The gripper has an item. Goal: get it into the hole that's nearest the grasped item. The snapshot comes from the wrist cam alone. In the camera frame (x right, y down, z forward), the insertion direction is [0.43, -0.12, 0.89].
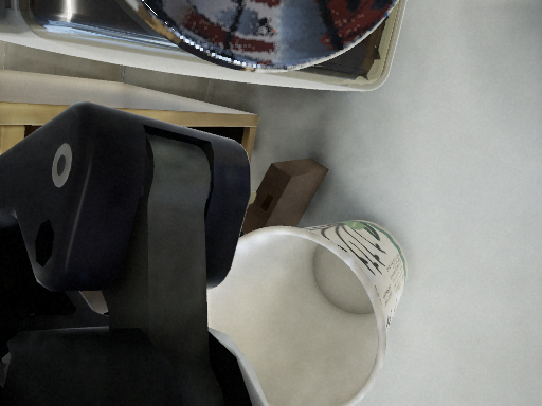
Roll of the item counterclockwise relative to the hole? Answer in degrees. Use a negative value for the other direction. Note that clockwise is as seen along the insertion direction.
10

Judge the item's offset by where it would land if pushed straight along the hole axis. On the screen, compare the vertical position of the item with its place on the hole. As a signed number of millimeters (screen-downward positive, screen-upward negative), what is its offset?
-5 mm

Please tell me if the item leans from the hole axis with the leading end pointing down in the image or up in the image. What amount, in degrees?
Can't tell exactly from this view: somewhere between 15° up and 29° down. I'd look again from closer, or from another side.

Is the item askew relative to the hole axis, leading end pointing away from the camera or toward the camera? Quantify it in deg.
Can't tell exactly from this view: probably between 28° toward and 16° away. I'd look again from closer, or from another side.

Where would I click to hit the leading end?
(254, 196)

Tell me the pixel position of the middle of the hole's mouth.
(267, 202)

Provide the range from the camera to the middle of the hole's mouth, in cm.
29.4 cm

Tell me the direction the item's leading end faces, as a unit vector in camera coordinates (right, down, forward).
[0.44, -0.12, 0.89]

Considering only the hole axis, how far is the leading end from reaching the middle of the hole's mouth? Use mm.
9 mm

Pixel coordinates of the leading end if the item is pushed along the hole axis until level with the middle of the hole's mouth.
(261, 195)

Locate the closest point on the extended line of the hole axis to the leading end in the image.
(259, 204)
